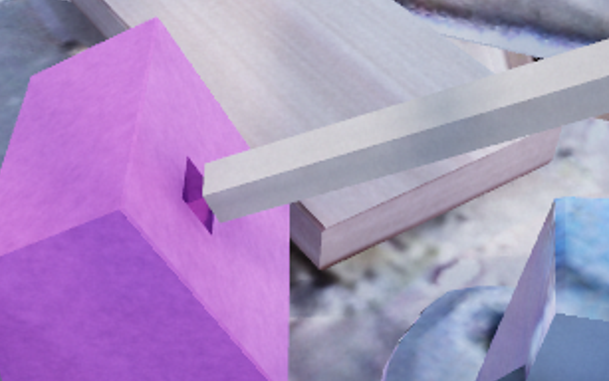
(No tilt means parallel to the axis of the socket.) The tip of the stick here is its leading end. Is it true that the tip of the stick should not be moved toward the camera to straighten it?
Yes
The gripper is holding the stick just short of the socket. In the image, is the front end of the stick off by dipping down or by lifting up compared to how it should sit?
up
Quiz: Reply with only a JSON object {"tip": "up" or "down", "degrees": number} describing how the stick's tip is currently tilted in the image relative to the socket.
{"tip": "up", "degrees": 4}
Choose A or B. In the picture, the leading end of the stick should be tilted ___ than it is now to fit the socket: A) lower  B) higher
A
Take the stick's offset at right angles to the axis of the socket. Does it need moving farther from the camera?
Yes.
